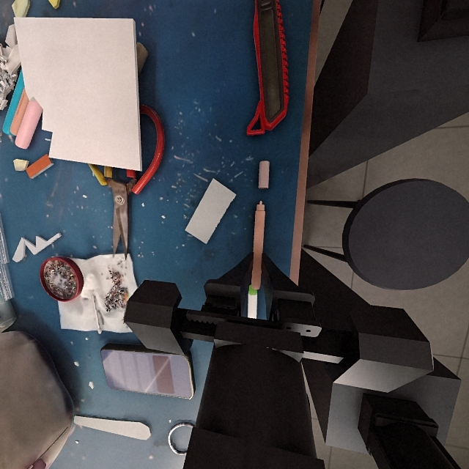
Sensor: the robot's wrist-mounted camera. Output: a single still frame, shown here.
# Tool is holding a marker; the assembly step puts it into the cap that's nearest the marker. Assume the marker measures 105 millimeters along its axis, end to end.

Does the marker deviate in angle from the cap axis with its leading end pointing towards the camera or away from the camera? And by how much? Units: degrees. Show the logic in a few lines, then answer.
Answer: If it were straight, the marker would be seen about 86° from end-on
It's seen about 79° from end-on
Its back end leans 86 - 79 = 7° towards the camera, so its leading end points away from the camera
Final answer: away, 7°
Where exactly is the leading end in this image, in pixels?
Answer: (260, 200)
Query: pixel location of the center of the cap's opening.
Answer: (263, 188)
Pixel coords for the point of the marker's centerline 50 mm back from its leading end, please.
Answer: (258, 243)
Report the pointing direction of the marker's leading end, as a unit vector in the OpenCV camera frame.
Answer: [0.05, -1.00, -0.04]
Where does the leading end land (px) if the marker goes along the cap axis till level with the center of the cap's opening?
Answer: (261, 188)
